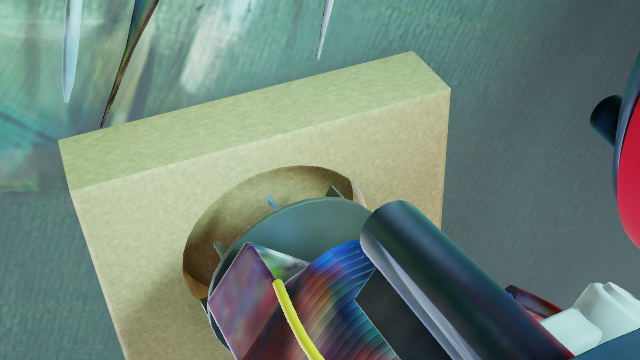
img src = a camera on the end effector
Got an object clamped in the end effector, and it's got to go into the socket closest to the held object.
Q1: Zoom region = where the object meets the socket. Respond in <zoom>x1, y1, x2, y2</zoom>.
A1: <zoom>70, 20, 410, 360</zoom>
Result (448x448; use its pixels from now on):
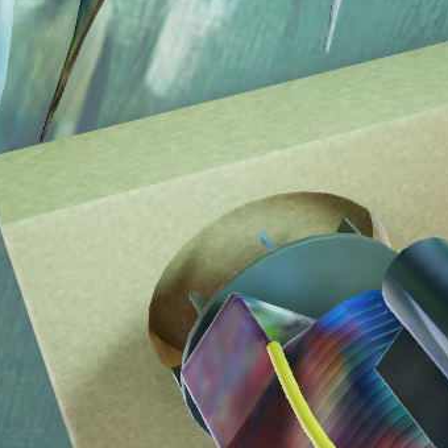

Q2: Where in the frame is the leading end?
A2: (292, 327)

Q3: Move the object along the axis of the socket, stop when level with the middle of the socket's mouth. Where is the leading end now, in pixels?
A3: (284, 310)

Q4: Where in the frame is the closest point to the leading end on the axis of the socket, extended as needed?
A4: (283, 314)

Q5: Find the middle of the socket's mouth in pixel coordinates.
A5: (275, 298)

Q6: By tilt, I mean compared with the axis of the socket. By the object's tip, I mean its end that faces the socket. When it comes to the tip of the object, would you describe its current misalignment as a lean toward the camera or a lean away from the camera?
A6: Away

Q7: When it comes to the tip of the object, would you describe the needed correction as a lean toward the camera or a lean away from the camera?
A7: Toward

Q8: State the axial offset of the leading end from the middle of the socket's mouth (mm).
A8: 6.5

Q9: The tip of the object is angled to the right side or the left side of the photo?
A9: It is angled to the left side.

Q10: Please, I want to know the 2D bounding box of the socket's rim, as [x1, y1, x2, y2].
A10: [148, 191, 393, 392]

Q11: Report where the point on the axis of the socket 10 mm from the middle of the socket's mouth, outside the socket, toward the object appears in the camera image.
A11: (288, 323)

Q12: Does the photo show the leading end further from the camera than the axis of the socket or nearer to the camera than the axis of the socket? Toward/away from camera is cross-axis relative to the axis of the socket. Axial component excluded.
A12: further

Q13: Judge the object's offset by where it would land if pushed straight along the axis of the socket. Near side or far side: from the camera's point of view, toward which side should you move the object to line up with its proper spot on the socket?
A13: Near side

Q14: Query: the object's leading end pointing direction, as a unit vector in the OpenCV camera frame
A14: [-0.43, -0.48, 0.76]
